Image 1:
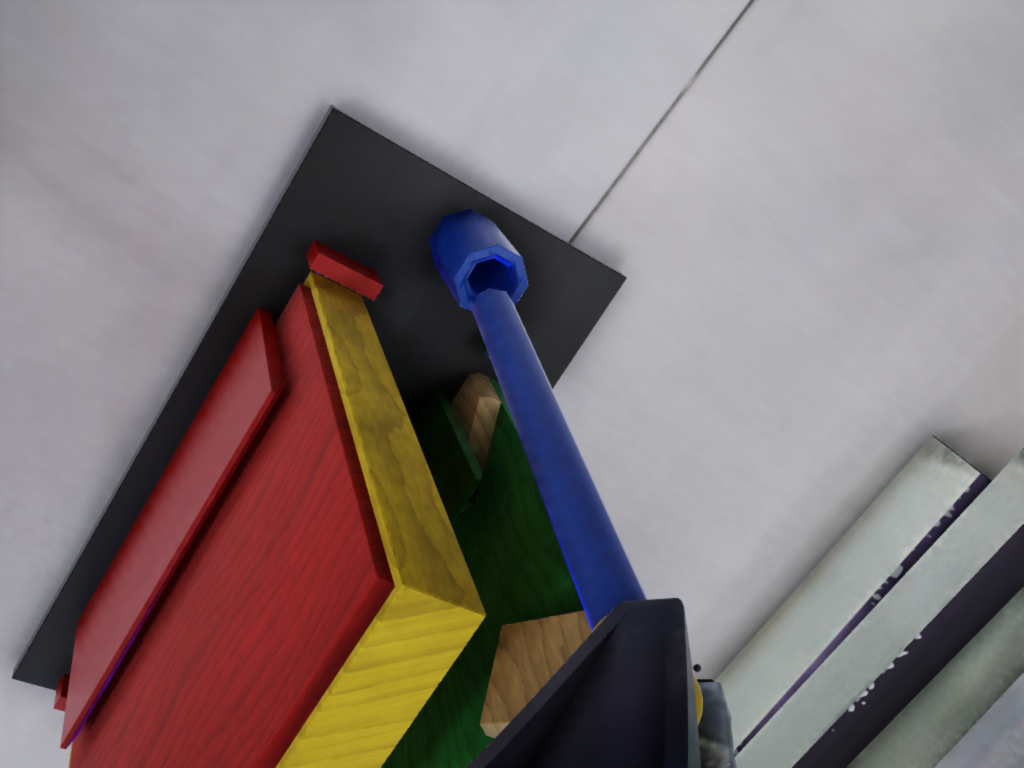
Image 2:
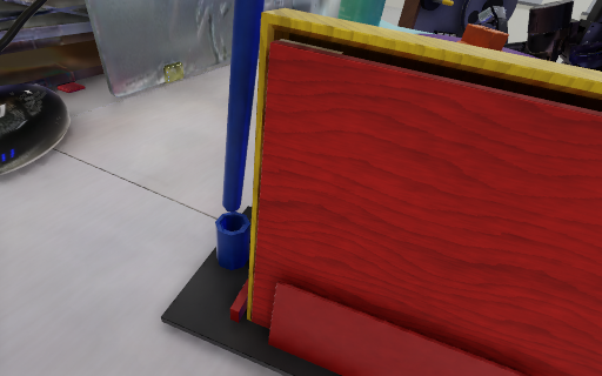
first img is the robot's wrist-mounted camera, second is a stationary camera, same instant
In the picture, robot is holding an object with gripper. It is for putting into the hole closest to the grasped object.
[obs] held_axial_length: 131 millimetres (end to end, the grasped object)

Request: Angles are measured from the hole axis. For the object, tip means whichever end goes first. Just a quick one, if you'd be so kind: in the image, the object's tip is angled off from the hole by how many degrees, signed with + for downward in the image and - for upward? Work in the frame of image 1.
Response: -4°
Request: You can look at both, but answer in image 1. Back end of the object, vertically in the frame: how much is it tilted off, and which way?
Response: 4°, down
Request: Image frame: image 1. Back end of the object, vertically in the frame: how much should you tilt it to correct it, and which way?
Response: 4°, up
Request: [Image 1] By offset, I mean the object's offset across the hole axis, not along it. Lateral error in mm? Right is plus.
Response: -3.8 mm
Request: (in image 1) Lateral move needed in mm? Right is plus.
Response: 3.8 mm
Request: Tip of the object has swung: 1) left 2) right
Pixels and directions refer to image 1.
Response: 2
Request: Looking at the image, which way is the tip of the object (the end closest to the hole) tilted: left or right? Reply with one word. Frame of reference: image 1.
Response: right
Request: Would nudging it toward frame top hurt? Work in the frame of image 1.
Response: Yes
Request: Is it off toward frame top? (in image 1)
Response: Yes
